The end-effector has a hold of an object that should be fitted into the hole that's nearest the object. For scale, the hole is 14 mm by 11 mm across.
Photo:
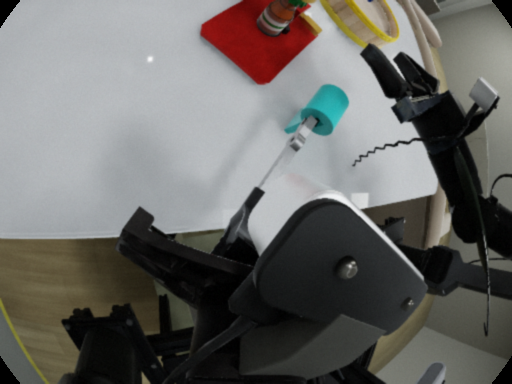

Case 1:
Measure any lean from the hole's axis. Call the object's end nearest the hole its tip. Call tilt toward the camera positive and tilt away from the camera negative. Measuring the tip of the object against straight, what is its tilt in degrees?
+6°
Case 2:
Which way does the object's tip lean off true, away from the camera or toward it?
Toward
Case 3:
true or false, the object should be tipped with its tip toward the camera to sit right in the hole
false
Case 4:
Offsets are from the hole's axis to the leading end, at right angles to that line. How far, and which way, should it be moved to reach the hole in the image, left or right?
6 mm right
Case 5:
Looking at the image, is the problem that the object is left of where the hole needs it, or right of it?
It's left of it.
